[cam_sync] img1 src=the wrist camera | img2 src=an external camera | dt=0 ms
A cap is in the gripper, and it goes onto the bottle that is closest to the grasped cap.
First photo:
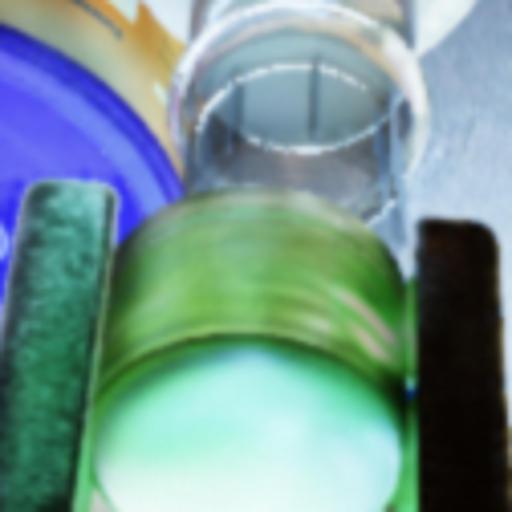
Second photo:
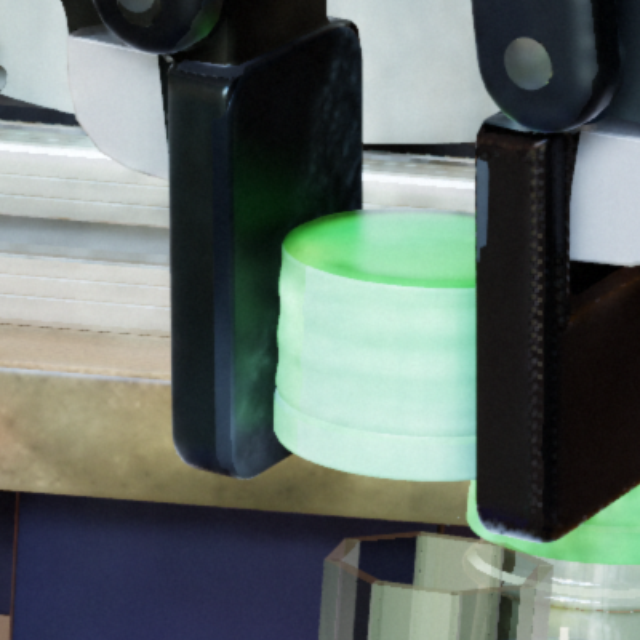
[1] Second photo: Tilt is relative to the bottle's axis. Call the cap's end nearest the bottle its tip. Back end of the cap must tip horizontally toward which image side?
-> Right

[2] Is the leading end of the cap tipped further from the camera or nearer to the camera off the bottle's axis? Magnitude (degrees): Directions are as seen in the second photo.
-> 4° further

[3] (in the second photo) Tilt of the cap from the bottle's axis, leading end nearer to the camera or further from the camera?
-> further

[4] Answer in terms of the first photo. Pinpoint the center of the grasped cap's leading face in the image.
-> [255, 301]

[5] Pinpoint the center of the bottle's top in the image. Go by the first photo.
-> [294, 226]

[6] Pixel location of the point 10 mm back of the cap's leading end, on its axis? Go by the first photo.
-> [249, 385]

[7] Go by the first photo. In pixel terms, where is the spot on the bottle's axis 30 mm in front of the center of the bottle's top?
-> [283, 457]

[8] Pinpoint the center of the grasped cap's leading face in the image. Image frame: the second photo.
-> [419, 436]

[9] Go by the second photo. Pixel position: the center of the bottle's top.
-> [439, 562]

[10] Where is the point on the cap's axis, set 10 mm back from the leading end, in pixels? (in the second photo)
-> [423, 328]

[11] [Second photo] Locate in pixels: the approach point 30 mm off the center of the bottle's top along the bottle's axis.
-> [465, 232]

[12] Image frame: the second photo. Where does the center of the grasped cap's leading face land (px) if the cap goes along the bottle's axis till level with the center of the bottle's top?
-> [409, 556]

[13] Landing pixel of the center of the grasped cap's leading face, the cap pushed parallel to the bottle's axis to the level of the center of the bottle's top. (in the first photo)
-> [260, 224]
